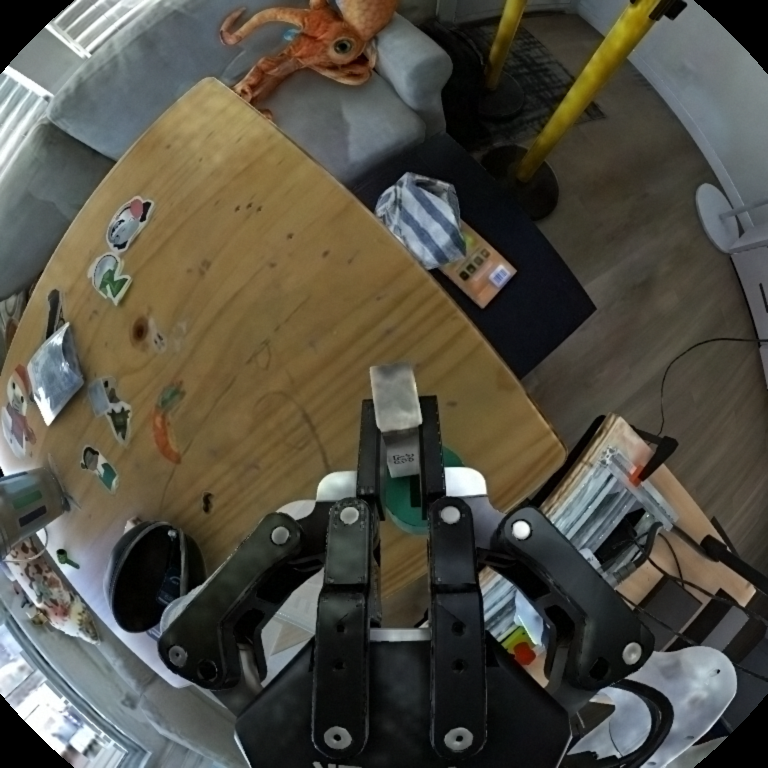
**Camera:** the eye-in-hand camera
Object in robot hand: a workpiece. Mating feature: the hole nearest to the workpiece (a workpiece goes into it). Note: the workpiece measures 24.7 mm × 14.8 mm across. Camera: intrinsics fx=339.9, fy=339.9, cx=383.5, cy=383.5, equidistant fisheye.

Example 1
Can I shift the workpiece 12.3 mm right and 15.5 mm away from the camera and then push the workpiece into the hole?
Not yet. That move goes the wrong way. Swing the workpiece's rear end 3.3° away from the camera, pivoting on its leading end. Roll it 6.5° clockwise, as seen from its rear end. Move the workpiece 12.3 mm right and 15.5 mm toward the camera. Then push it straight in.
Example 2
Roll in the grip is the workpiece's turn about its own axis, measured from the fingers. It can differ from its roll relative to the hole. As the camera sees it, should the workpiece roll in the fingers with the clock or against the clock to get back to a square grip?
with the clock
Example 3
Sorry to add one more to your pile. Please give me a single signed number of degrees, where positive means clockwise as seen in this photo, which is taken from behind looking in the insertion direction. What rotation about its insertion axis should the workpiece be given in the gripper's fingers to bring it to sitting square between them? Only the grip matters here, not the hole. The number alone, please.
7.1
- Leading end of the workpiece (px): [402, 454]
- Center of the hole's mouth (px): [424, 482]
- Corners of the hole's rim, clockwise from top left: [408, 460], [438, 459], [441, 506], [410, 507]
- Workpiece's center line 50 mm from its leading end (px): [398, 421]
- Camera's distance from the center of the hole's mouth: 18.0 cm
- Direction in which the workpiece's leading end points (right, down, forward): [0.08, 0.45, 0.89]
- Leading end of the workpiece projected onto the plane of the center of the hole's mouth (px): [402, 454]
